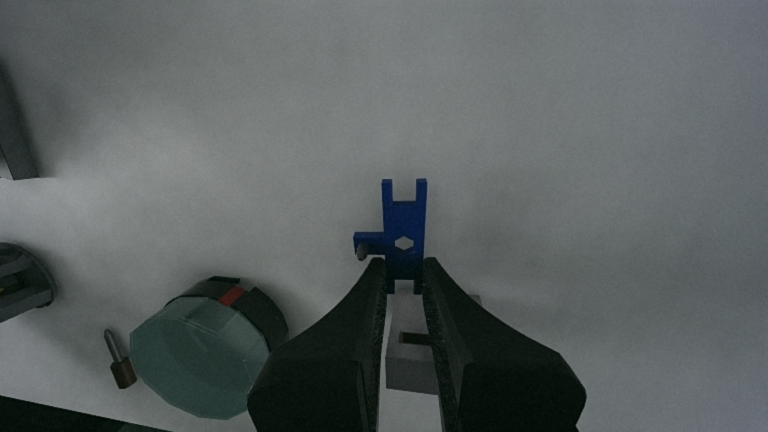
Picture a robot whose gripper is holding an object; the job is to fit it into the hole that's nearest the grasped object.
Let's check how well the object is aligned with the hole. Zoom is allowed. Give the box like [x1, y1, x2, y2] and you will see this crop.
[300, 150, 550, 400]
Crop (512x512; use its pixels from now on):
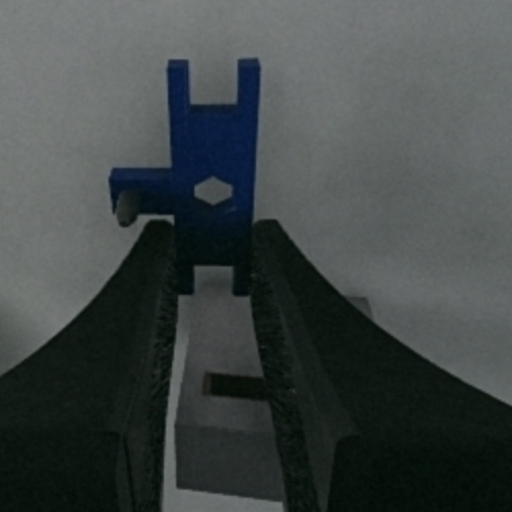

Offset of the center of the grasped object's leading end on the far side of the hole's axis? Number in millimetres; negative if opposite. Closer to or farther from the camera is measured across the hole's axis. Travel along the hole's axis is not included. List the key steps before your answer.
Leading end at (213, 289), hole at (249, 387)
Gap along the axis ≈ 19.7 mm
Pushed straight in, it lands at (212, 351)
Its miss has a component of 33.7 px farther from the camera
Scale that way ≈ 2.99 px/mm
Offset = 33.7 / 2.99 = 11.3 mm
So: 11.3

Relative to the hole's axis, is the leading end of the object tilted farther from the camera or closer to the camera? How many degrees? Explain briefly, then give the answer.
If it were straight, the object would be seen about 54° from end-on
It's seen about 43° from end-on
Its back end leans 54 - 43 = 11° closer to the camera, so its leading end points farther from the camera
So: 11° farther

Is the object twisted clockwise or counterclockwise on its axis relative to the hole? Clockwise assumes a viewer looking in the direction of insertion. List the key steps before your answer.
Across its leading end, its midline runs from (177, 288) to (248, 289)
Matched to the hole, that would run from (178, 286) to (248, 292)
So it's rolled about 5° counterclockwise
So: counterclockwise

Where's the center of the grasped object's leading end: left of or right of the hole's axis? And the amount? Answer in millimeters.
9.4 mm left

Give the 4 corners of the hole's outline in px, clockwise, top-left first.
(210, 373), (288, 381), (290, 402), (208, 394)

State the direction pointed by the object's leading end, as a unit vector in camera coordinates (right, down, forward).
[0.04, 0.87, 0.50]

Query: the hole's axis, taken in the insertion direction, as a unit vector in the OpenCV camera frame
[0.02, 0.95, 0.32]
